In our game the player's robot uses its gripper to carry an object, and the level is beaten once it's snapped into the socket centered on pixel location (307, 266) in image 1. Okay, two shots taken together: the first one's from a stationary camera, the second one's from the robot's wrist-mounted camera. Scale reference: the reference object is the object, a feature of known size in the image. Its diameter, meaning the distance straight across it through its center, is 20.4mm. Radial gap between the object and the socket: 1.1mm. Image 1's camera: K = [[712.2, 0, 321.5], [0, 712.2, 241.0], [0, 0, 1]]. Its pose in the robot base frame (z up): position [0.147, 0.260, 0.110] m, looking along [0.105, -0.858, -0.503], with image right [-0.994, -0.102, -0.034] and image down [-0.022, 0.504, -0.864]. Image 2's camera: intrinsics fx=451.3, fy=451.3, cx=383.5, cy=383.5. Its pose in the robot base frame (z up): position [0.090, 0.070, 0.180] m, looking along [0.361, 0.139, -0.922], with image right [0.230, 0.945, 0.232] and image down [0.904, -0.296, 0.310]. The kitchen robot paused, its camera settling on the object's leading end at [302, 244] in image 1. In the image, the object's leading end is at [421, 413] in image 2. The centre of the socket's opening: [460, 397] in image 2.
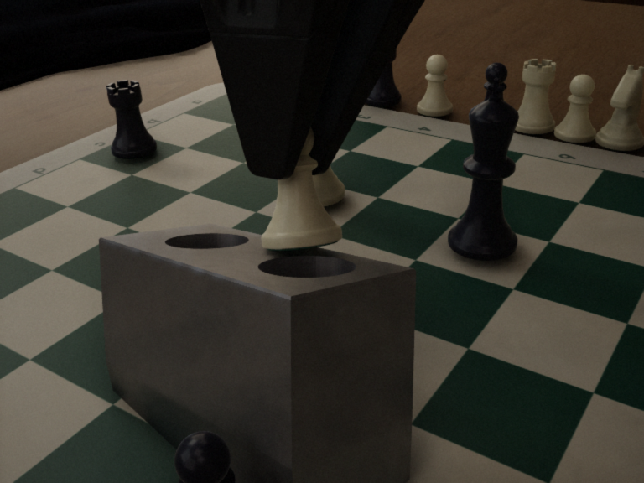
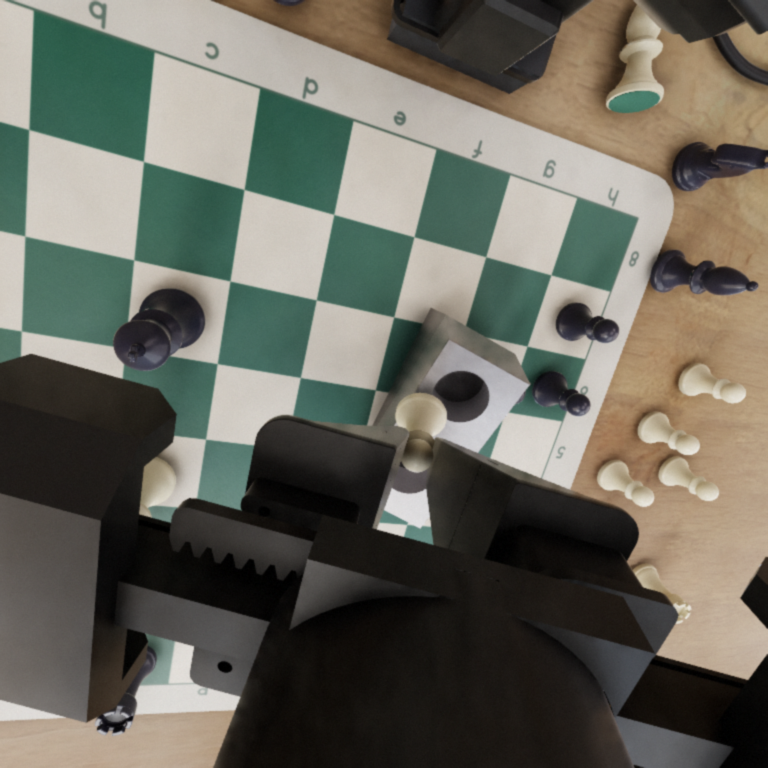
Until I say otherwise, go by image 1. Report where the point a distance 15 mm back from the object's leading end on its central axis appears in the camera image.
[295, 185]

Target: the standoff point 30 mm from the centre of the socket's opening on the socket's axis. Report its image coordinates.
[306, 134]

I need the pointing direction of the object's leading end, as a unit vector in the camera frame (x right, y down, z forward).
[0.11, 0.99, 0.11]

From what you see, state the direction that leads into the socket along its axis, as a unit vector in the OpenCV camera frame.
[0.00, 0.98, 0.19]

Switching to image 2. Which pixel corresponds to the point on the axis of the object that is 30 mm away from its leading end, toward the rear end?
[416, 461]

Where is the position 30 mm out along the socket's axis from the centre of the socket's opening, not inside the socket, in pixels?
[465, 434]

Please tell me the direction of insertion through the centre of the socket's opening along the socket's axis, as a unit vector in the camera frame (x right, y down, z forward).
[0.10, -0.39, 0.92]

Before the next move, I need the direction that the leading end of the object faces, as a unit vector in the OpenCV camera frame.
[0.13, -0.51, 0.85]

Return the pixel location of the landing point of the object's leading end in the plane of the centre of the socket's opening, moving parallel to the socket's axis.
[421, 411]

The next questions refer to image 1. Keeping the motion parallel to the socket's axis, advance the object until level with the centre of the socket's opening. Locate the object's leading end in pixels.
[302, 251]

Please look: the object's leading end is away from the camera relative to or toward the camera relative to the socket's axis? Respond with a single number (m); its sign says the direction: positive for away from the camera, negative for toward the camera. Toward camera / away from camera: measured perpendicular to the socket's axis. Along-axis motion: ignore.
0.017

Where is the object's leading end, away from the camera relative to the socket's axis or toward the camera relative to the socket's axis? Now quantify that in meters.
Away, 0.017 m

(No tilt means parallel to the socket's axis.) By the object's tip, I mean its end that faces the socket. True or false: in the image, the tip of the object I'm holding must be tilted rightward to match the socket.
False

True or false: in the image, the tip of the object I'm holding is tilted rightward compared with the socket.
True

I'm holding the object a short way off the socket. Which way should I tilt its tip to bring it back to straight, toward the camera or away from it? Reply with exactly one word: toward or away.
away

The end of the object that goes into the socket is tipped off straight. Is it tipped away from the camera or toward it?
toward

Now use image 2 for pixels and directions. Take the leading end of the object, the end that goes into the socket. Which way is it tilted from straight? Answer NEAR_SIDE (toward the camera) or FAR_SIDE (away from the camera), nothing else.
NEAR_SIDE

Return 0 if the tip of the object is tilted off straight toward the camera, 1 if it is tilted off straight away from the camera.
0
